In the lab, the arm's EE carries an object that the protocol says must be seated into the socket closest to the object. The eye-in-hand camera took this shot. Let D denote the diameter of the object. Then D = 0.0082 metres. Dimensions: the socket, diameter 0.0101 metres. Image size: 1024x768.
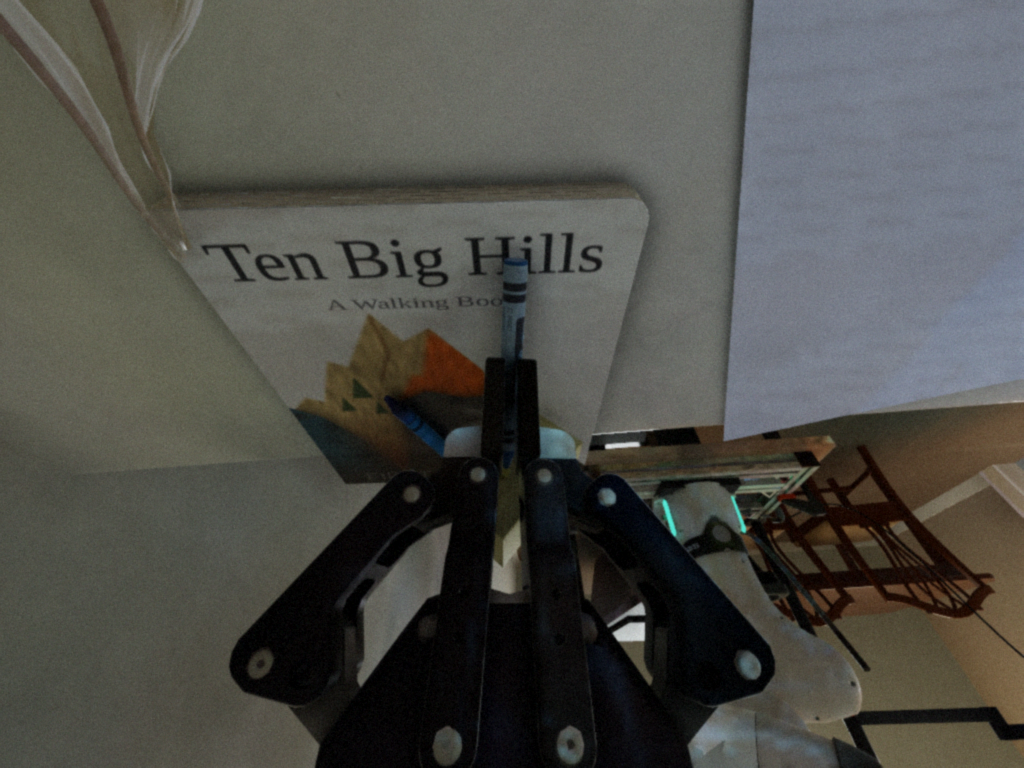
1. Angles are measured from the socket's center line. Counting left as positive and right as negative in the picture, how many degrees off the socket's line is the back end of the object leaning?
-2°

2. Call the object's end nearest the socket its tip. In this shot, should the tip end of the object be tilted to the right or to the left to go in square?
It should be tilted to the right.

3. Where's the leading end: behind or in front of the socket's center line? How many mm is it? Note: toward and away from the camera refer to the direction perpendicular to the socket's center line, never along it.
1 mm in front
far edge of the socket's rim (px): (498, 460)
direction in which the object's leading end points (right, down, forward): [-0.04, 0.87, 0.49]
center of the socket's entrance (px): (498, 470)
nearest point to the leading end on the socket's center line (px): (498, 466)

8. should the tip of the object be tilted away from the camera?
yes

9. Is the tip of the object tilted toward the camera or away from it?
toward
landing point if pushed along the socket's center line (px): (506, 471)
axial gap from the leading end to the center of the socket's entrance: 3 mm
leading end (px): (506, 467)
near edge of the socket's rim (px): (498, 480)

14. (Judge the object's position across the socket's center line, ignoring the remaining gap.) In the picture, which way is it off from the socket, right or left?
right

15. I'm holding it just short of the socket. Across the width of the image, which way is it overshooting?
To the right.
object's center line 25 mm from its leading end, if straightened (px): (506, 436)
